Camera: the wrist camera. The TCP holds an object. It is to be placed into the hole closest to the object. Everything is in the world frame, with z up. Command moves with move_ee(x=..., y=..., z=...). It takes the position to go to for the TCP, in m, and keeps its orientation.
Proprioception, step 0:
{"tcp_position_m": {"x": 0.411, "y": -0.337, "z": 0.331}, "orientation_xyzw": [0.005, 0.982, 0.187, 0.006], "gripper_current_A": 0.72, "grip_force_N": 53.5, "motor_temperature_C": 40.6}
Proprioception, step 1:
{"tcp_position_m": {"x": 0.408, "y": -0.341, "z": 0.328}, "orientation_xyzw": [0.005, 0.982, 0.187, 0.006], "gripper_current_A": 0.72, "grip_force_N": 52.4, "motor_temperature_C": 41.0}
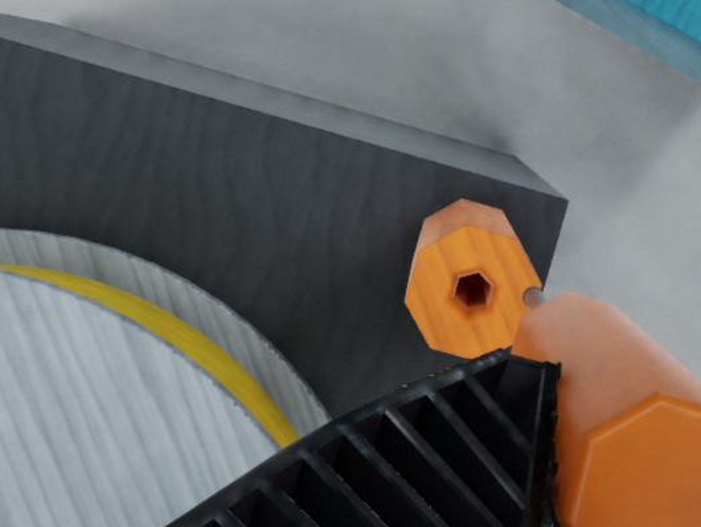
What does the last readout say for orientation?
[0.005, 0.982, 0.187, 0.006]
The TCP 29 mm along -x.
move_ee(x=0.379, y=-0.341, z=0.328)
